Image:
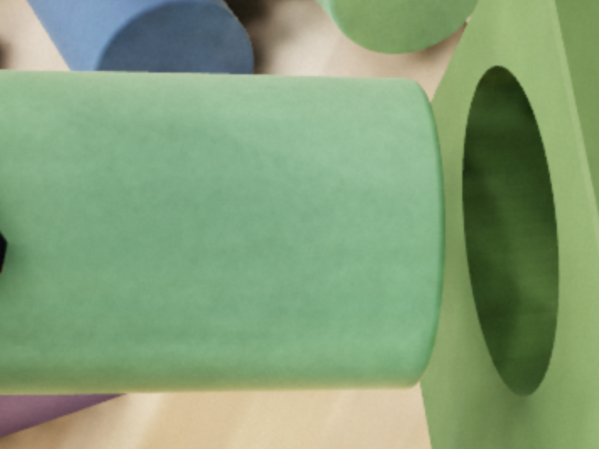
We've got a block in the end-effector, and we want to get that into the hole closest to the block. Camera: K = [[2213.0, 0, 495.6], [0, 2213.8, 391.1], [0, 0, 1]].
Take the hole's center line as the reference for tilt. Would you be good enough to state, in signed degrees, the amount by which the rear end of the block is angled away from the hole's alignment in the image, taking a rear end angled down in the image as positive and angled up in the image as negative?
-6°
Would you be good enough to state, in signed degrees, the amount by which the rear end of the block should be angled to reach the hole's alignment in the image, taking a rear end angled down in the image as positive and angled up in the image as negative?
+6°
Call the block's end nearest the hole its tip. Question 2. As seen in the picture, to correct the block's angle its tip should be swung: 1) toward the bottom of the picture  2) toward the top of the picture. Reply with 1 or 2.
2
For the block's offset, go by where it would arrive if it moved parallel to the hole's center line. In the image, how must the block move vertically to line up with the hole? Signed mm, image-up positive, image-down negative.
-0.7 mm
